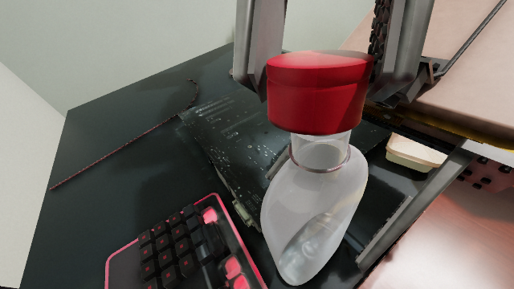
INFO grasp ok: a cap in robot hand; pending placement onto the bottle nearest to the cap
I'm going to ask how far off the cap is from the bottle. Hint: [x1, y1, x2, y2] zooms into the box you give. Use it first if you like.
[210, 0, 460, 250]
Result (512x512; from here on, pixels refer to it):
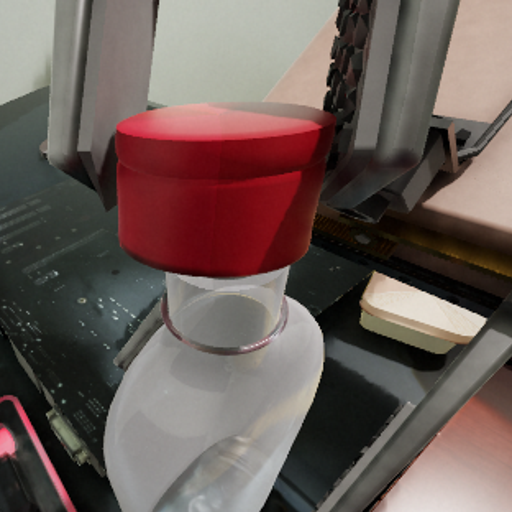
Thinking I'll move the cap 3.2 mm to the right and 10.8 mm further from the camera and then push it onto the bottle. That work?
No. Swing the cap's rear end 3° to the left and 13° nearer to the camera, pivoting on its leading end. Then make that move, and guide it straight on.
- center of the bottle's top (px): (225, 248)
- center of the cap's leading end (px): (207, 232)
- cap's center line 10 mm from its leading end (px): (212, 171)
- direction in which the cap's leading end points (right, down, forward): [0.08, 0.84, 0.54]
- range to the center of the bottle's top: 8.3 cm
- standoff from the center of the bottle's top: 12.2 mm
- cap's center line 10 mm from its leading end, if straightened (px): (208, 177)
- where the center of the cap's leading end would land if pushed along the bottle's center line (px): (206, 284)
